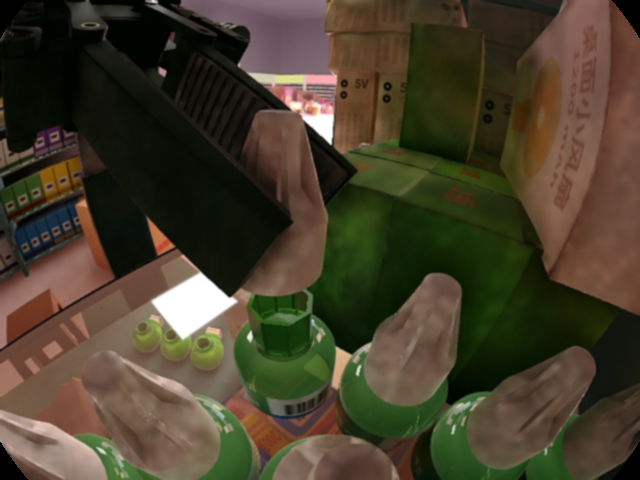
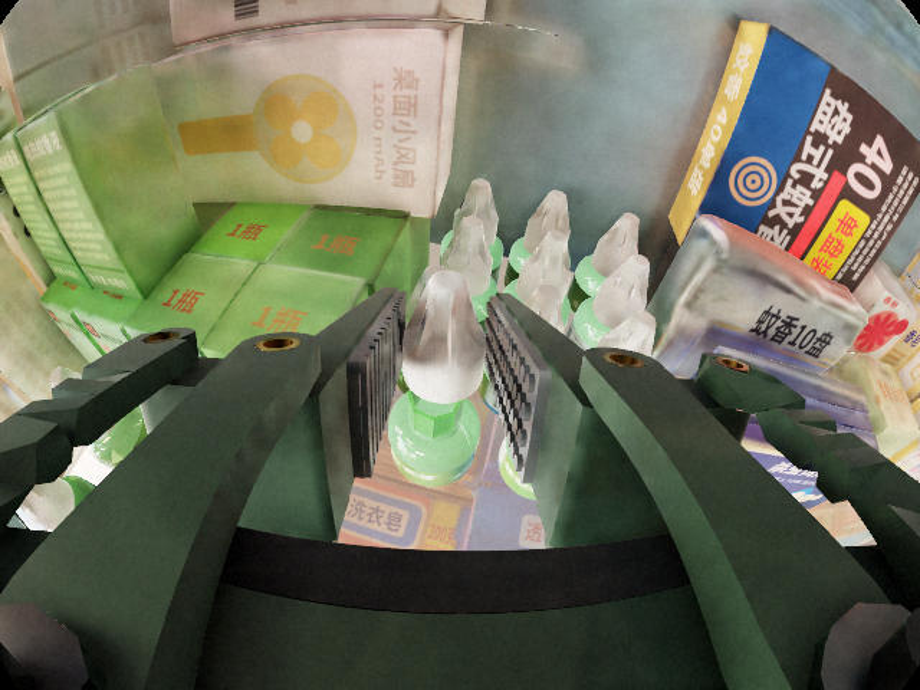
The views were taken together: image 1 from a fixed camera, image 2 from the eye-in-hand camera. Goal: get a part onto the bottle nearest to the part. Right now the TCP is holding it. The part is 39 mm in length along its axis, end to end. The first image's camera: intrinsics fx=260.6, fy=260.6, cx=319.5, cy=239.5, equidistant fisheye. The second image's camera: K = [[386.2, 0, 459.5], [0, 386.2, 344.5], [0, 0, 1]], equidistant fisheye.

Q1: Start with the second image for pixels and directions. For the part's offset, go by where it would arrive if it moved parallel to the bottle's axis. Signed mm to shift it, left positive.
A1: 2 mm
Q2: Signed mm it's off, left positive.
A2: -2 mm
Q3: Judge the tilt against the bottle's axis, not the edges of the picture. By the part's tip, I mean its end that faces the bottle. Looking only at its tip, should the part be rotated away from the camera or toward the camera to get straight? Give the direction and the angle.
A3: Away from the camera, 4°
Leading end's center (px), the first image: (273, 262)
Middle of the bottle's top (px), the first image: (279, 300)
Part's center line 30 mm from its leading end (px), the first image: (276, 152)
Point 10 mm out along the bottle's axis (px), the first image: (278, 276)
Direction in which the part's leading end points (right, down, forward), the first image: [-0.11, 0.84, 0.53]
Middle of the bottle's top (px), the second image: (435, 394)
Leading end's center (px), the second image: (442, 370)
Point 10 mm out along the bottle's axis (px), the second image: (436, 380)
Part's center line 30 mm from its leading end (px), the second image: (446, 304)
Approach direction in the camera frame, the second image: [-0.08, 0.61, 0.79]
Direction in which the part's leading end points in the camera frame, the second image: [-0.07, 0.66, 0.74]
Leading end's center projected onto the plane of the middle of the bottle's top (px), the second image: (441, 395)
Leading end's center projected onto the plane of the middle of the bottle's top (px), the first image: (276, 304)
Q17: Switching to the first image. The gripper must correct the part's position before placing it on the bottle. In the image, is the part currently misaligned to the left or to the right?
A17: To the left
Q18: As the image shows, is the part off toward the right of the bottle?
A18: No
